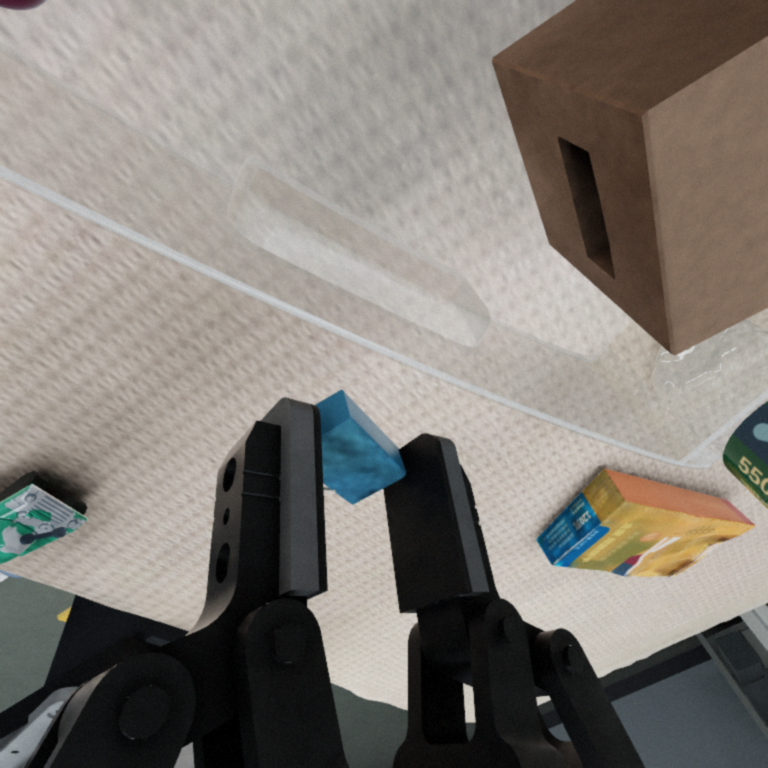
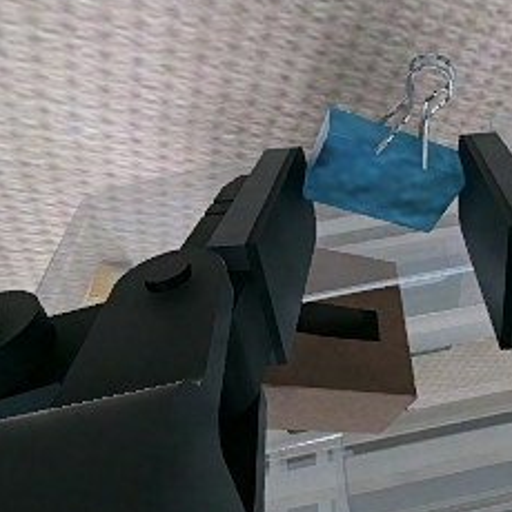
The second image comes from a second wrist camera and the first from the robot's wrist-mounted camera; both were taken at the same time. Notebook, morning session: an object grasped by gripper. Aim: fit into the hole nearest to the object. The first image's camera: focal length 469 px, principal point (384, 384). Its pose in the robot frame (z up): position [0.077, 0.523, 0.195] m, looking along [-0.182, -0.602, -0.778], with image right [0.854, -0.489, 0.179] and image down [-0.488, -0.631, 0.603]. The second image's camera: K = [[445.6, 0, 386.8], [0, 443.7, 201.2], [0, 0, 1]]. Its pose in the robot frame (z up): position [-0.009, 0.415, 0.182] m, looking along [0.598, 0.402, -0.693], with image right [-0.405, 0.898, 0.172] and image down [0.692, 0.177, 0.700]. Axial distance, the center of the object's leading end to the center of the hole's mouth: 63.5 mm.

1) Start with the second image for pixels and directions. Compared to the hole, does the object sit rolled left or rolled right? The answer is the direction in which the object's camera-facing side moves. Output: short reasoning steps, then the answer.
Across its leading end, its midline runs from (302, 183) to (426, 219)
Matched to the hole, that would run from (301, 186) to (425, 216)
So it's rolled about 4° left
So: Left

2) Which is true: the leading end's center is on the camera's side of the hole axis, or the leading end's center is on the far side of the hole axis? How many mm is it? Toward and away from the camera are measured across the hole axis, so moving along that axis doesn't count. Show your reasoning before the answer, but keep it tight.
The second image: leading end at (367, 202), hole at (335, 320)
The first image: leading end at (377, 434), hole at (588, 212)
Let g be the gap along the axis, d the offset away from the second image's camera, and s the offset to the right in the second image
s ≈ -8.6 mm
In the second image it looks 24.0 mm out along the axis: 0.6 g + 0.8 d + 0.04 s = 24.0
In the first image it looks 60.1 mm out along the axis: 0.95 g + 0.15 d - 0.29 s = 60.1
Solving: g = 63.3 mm, d = -17.1 mm
So: Camera's side, 17.1 mm
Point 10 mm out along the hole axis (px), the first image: (544, 238)
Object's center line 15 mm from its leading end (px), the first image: (324, 463)
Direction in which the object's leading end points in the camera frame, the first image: [0.85, -0.49, -0.17]
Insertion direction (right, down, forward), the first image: [0.85, -0.49, -0.18]
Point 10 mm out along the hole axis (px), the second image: (345, 304)
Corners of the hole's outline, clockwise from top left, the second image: (289, 298), (376, 311), (380, 343), (287, 332)
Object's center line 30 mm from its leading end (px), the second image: (433, 84)
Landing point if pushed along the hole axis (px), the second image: (286, 348)
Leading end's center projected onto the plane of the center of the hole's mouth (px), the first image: (632, 294)
